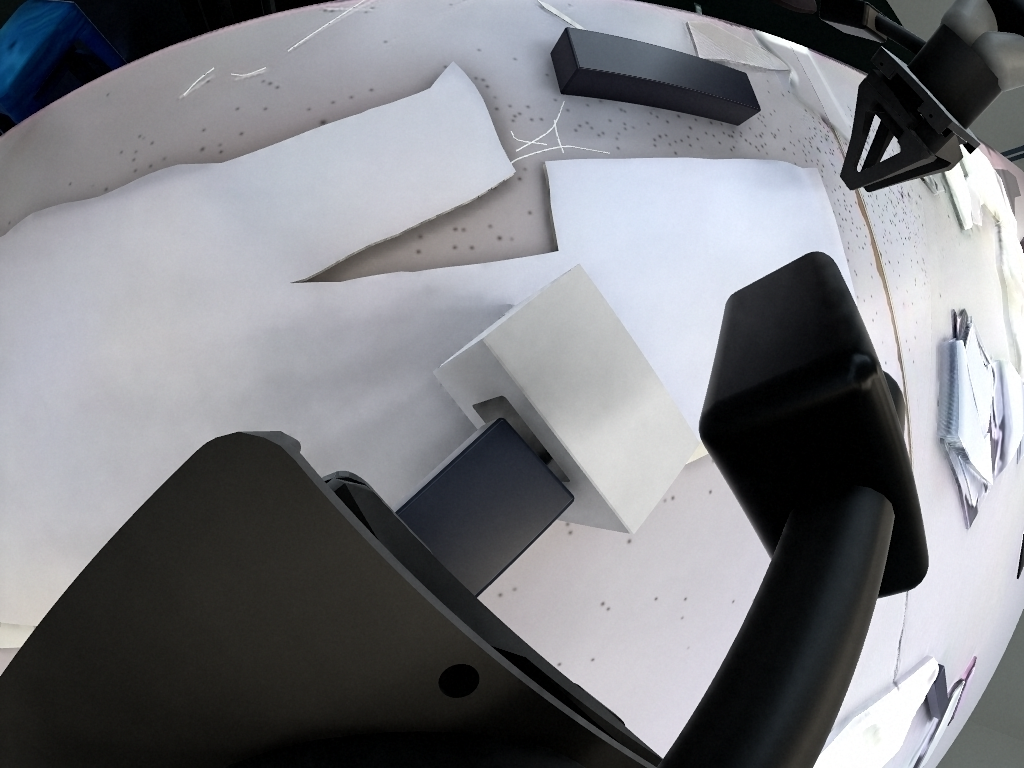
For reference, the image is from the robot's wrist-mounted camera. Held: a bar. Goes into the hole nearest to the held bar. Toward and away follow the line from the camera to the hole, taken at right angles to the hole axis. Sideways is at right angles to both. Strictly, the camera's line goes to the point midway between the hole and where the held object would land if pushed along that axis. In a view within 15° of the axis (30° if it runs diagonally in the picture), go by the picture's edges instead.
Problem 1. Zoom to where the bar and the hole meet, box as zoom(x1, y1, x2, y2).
zoom(370, 330, 680, 640)
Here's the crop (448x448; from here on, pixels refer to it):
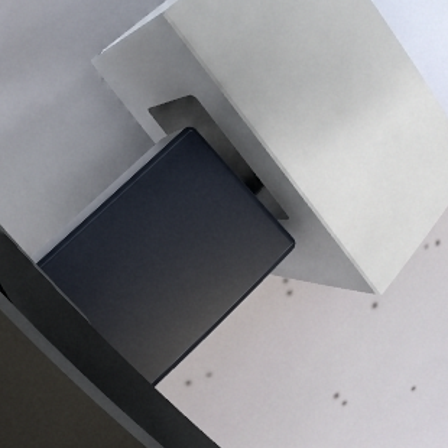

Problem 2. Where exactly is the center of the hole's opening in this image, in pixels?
(214, 161)

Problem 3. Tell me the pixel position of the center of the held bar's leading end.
(228, 186)

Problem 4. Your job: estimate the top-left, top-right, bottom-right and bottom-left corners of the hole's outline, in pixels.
(146, 108), (193, 93), (291, 220), (232, 216)

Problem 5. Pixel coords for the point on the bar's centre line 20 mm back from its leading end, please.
(163, 248)

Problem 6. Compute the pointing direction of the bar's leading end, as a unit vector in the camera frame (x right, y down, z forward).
[0.71, -0.63, 0.32]

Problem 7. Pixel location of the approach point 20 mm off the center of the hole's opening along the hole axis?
(152, 221)

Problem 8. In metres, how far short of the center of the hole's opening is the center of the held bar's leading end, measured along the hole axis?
0.002 m

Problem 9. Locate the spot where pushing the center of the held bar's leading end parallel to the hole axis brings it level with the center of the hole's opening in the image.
(235, 179)

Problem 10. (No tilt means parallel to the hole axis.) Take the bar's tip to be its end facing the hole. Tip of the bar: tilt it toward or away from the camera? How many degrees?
Away, 7°

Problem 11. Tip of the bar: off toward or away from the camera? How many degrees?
Toward, 7°

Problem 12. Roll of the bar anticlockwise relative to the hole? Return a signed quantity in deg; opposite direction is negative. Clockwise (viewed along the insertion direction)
8

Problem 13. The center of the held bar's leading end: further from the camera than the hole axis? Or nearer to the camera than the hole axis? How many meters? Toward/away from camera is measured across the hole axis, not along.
0.002 m nearer

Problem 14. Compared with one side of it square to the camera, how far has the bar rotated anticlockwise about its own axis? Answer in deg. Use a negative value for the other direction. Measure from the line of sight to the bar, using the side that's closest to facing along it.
-11
